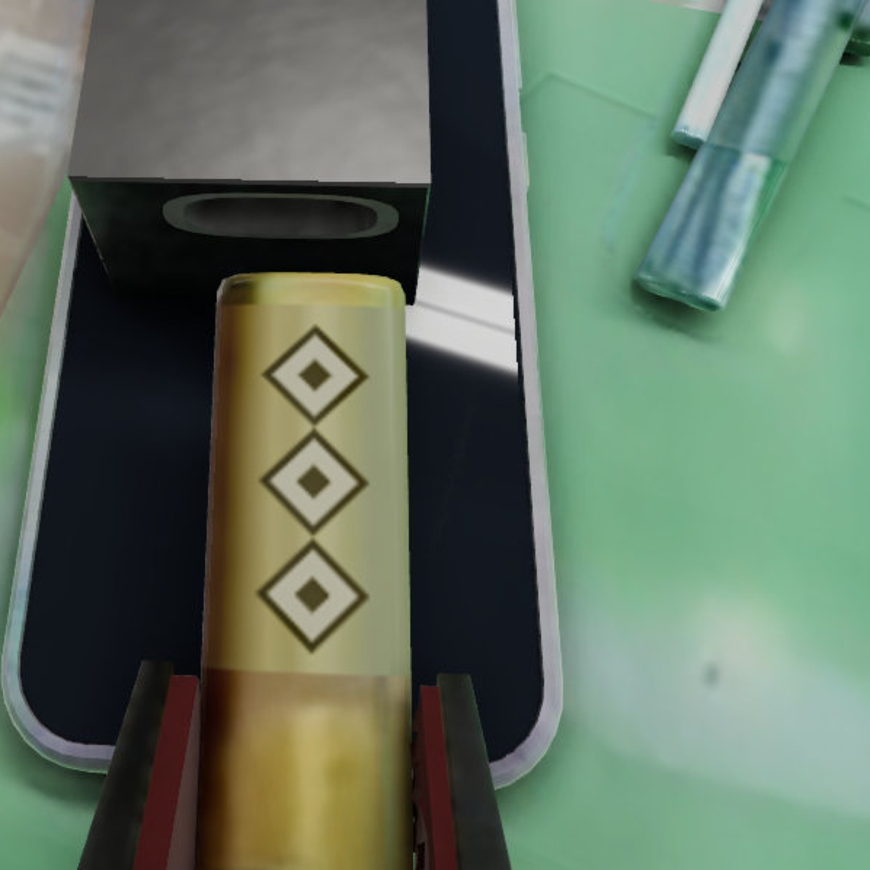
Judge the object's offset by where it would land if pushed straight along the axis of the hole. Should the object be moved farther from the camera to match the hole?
Yes

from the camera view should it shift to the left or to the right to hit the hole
to the left

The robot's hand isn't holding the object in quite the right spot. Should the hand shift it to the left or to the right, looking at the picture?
It should shift it to the left.

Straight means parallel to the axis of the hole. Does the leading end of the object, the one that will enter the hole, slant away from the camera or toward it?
toward
